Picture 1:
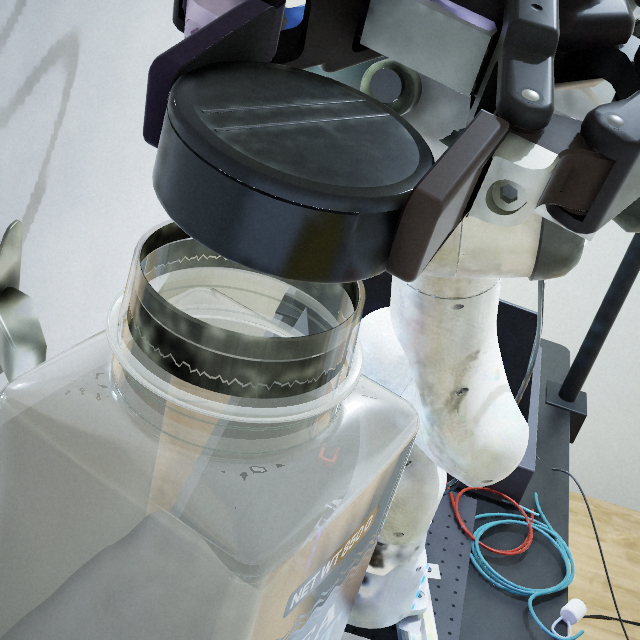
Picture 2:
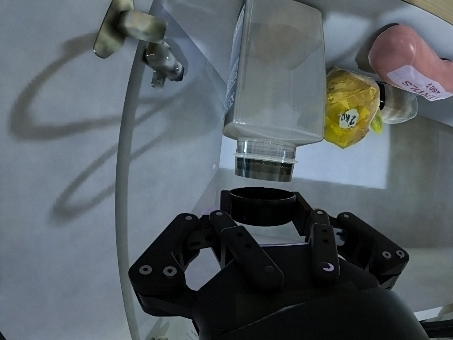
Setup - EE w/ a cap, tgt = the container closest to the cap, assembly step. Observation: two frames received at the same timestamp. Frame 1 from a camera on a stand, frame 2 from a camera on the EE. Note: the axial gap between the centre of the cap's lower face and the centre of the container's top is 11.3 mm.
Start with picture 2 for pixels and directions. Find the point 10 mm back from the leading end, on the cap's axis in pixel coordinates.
(261, 204)
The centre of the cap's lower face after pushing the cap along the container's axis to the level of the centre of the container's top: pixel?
(263, 178)
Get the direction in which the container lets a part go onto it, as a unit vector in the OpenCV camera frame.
[0.11, -0.99, -0.06]
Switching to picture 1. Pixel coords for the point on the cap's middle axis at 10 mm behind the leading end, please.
(294, 163)
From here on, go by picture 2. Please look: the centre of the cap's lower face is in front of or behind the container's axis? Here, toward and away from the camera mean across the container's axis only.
in front
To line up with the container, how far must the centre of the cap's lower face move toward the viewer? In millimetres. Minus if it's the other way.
-10.6
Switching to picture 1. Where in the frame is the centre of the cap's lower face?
(281, 204)
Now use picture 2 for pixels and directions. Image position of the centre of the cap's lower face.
(262, 192)
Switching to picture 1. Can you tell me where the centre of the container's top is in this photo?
(251, 271)
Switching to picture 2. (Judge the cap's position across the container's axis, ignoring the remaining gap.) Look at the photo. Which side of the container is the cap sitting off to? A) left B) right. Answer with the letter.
B
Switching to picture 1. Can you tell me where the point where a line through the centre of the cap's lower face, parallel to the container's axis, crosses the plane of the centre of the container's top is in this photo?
(271, 250)
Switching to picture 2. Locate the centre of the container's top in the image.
(262, 177)
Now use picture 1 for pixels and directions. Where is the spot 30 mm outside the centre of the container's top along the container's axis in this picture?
(281, 138)
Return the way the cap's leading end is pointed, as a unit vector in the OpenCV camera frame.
[-0.29, 0.77, 0.57]
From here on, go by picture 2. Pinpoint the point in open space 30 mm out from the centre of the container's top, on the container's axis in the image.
(258, 211)
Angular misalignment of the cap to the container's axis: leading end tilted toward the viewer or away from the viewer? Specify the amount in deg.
2° toward
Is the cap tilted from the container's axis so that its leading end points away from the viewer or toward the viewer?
toward
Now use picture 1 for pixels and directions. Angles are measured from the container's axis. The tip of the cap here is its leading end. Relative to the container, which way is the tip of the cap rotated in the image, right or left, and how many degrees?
Left, 4 degrees
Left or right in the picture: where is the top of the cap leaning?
Right
